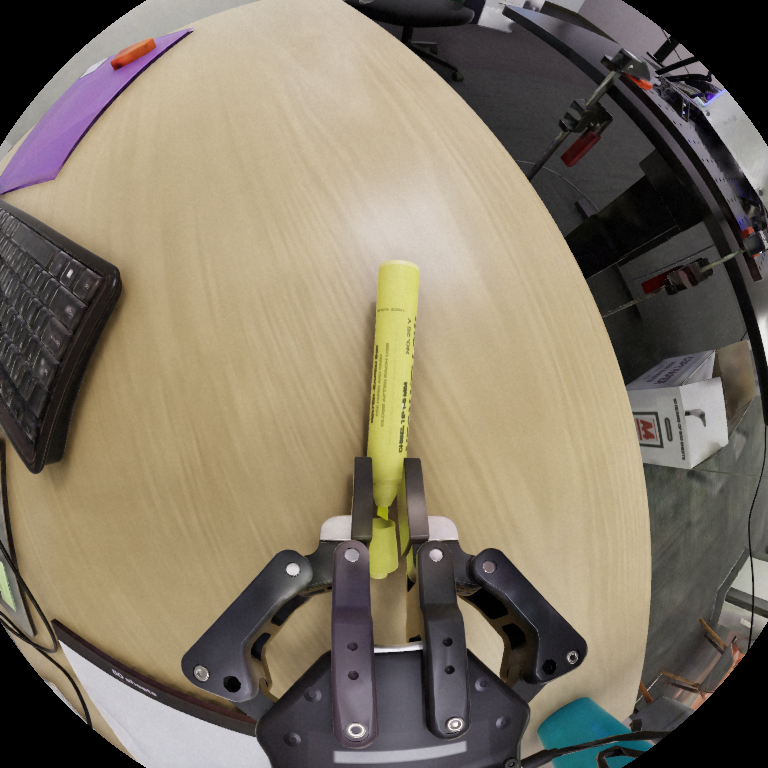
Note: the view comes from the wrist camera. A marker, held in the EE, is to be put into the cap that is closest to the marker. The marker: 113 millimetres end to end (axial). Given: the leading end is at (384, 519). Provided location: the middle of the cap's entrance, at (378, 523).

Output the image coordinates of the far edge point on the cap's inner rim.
(379, 518)

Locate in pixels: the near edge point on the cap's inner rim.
(378, 528)

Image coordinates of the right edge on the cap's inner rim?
(393, 523)

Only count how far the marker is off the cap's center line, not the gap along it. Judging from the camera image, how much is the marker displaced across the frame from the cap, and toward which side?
2.4 mm toward the right

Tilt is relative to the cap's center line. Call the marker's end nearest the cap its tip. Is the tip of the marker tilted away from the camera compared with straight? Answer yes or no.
yes

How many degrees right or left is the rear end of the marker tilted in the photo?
3.1° right.

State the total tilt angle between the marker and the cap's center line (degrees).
6.7
